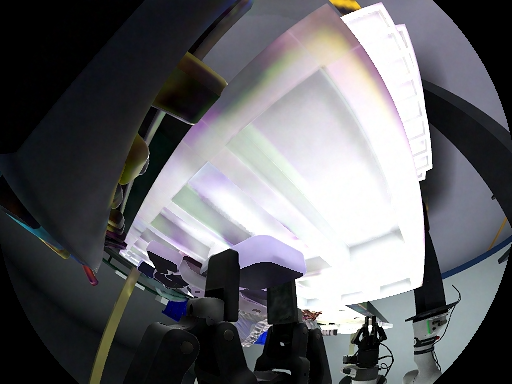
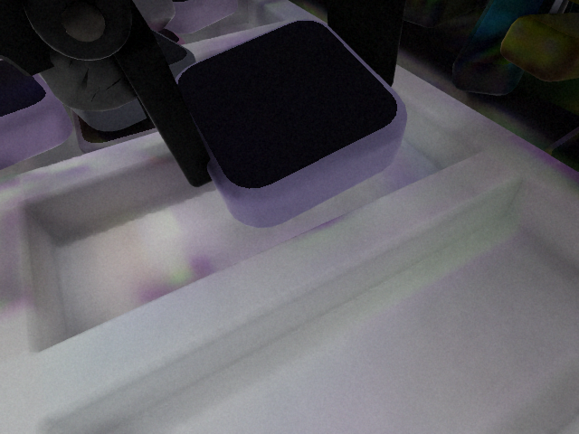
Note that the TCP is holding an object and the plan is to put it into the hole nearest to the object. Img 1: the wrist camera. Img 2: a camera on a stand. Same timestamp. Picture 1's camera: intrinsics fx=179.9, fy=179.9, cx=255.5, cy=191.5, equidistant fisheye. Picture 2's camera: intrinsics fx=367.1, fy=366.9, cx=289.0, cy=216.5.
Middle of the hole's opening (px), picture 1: [262, 241]
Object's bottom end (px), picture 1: [258, 256]
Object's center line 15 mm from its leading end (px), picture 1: [260, 278]
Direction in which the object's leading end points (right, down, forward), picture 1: [-0.05, -0.70, 0.71]
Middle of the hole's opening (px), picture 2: [265, 176]
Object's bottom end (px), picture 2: [287, 136]
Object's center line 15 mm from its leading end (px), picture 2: [281, 95]
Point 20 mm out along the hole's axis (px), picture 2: [259, 120]
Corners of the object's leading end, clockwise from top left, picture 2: [180, 116], [317, 54], [411, 159], [248, 244]
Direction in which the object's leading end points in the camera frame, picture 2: [0.09, 0.46, 0.88]
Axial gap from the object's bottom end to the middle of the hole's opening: 16.4 mm
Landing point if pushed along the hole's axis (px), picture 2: [289, 181]
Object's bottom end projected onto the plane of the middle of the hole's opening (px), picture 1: [263, 235]

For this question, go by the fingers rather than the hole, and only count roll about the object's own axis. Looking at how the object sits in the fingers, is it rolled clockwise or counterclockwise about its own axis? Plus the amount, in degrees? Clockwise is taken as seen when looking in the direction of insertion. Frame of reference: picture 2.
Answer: Clockwise, 1 degree

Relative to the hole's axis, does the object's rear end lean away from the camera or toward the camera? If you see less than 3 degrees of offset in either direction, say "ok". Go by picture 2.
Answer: Toward

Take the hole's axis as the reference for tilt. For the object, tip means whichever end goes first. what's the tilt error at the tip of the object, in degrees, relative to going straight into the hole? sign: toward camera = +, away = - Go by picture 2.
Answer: -15°

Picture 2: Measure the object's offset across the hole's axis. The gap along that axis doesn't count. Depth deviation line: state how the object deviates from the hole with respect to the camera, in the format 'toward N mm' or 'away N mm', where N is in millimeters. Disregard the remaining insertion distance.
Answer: toward 3.2 mm

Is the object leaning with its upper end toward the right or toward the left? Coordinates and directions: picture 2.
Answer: Its upper end is leaning toward the left.

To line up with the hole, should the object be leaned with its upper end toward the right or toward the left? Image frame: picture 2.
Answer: Its upper end should be leaned toward the right.

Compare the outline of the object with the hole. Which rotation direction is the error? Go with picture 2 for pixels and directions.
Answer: Clockwise

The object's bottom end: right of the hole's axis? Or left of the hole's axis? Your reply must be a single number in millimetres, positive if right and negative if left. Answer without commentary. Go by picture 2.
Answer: 7.3

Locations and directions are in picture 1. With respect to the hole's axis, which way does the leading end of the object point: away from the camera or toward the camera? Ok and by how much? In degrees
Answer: Away, 2 degrees

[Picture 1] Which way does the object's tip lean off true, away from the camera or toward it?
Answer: Away
